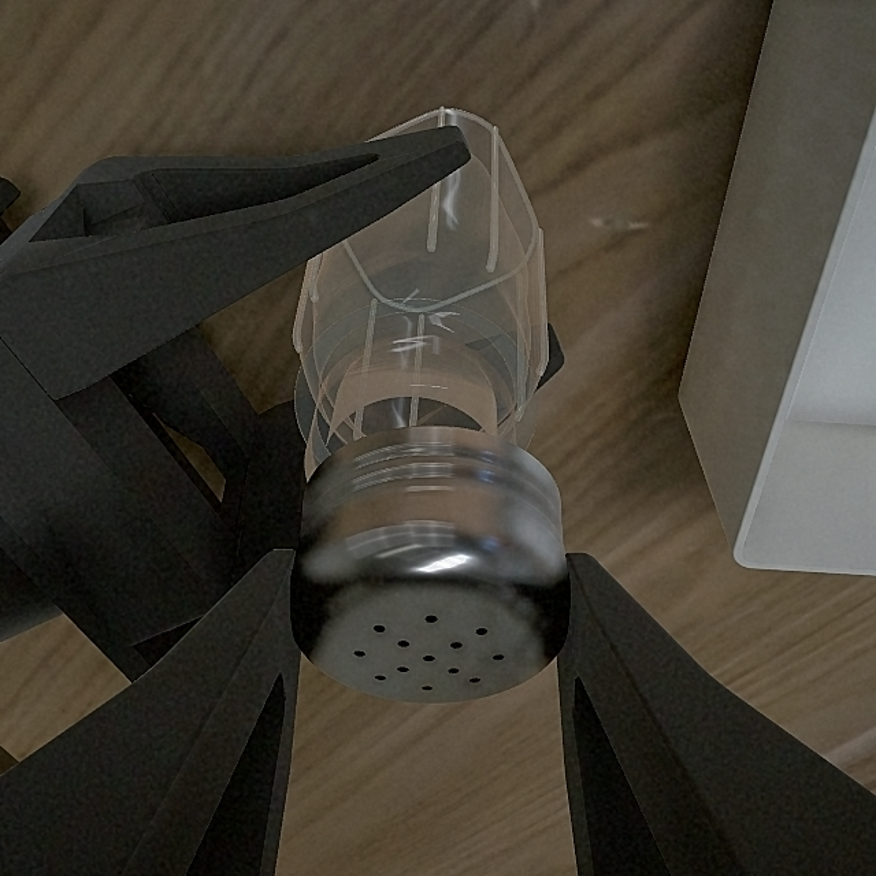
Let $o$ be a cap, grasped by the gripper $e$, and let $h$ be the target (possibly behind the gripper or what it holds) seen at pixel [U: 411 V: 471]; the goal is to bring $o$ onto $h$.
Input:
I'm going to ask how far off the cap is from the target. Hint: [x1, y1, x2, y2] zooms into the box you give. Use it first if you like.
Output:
[170, 240, 630, 700]
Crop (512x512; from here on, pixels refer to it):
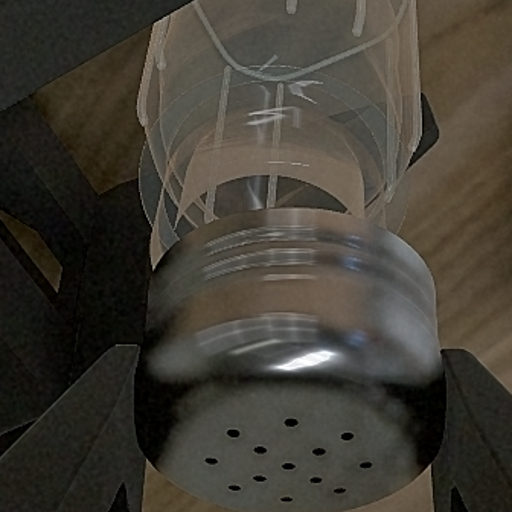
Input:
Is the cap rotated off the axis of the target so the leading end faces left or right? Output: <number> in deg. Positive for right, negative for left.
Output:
-1.8
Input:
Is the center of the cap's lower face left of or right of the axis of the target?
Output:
Right
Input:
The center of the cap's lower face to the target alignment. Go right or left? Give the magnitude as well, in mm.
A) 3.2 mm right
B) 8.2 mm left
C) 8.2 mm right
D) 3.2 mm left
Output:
D
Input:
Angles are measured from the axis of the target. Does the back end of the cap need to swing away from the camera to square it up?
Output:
No
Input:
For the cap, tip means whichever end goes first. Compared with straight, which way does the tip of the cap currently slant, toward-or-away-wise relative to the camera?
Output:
Toward the camera
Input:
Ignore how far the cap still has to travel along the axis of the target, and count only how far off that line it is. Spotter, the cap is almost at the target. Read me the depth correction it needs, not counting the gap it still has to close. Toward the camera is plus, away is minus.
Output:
-1.8 mm
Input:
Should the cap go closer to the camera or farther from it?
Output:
Farther
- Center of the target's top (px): (268, 258)
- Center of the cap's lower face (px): (292, 302)
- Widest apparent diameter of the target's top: 239 px
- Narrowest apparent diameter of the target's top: 187 px
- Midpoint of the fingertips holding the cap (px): (290, 389)
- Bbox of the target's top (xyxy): [151, 157, 387, 346]
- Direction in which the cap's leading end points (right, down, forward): [0.01, -0.74, 0.67]
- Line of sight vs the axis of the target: 37.0°
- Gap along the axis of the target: 10.7 mm
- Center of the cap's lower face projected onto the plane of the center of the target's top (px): (294, 248)
